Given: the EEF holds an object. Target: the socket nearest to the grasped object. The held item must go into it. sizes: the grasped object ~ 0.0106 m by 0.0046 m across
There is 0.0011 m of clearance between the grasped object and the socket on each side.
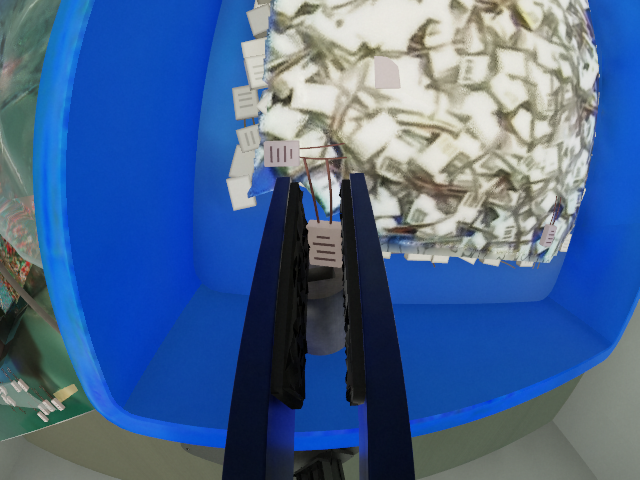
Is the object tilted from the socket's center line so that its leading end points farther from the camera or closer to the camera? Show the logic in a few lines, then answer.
If it were straight, the object would be seen about 54° from end-on
It's seen about 51° from end-on
Its tail end leans 54 - 51 = 3° closer to the camera, so its leading end points farther from the camera
Answer: Farther
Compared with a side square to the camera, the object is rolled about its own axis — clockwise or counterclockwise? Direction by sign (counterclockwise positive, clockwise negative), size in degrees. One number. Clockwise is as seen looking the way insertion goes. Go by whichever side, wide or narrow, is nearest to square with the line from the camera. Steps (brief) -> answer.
Across its leading end, its midline runs from (311, 260) to (343, 264)
Square to the camera, that would run from (310, 263) to (343, 261)
So it's rolled about 16° clockwise
Answer: -16
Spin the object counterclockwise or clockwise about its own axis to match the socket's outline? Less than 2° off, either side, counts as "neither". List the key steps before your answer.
Across its leading end, its midline runs from (311, 260) to (343, 264)
Matched to the socket, that would run from (310, 264) to (343, 260)
So it's rolled about 23° clockwise
Answer: Counterclockwise
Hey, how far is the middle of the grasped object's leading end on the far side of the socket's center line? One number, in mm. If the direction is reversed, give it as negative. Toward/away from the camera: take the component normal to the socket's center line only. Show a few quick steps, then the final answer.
Leading end at (327, 262), socket at (315, 274)
Gap along the axis ≈ 3.1 mm
Pushed straight in, it lands at (327, 270)
Its miss has a component of 3.0 px farther from the camera
Scale that way ≈ 1.89 px/mm
Offset = 3.0 / 1.89 = 1.6 mm
Answer: 1.6
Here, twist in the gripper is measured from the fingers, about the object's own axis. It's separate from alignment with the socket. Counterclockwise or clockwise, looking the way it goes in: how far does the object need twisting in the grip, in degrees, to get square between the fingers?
counterclockwise, 13 degrees
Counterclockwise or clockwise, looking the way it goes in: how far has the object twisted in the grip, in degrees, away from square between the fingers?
clockwise, 13 degrees
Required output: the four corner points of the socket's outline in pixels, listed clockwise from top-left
(294, 270), (332, 265), (336, 277), (296, 283)
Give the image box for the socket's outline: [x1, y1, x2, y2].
[294, 265, 336, 283]
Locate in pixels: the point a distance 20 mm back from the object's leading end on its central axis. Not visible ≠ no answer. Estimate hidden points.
(323, 207)
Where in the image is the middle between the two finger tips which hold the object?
(323, 212)
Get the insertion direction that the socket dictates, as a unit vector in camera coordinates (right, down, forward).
[0.08, 0.85, 0.52]
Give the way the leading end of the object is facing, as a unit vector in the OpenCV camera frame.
[0.07, 0.82, 0.56]
